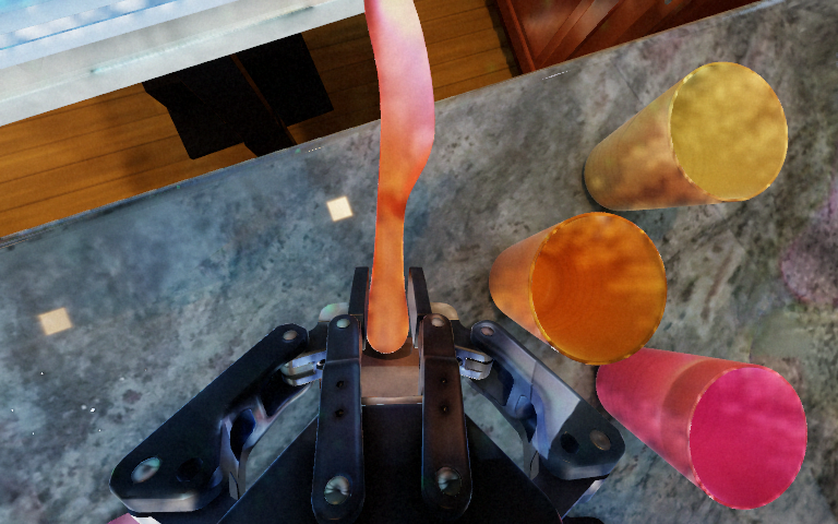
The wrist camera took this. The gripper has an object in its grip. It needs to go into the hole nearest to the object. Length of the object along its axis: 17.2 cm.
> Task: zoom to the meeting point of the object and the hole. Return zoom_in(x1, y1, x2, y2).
zoom_in(270, 220, 480, 430)
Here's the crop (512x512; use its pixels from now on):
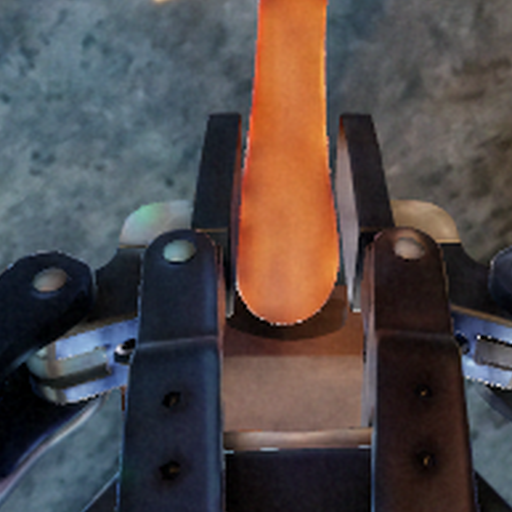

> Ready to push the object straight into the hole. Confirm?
Not yet. Tilt the object's tail end 3° to the near side, pivoting on its leading end. Then slide it straight in.
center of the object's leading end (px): (283, 315)
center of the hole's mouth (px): (286, 318)
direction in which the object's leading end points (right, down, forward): [-0.09, 0.88, 0.46]
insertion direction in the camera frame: [-0.11, 0.86, 0.50]
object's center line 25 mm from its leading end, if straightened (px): (289, 235)
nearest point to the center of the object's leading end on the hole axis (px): (286, 315)
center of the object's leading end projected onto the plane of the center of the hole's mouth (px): (282, 318)
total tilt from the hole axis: 3°
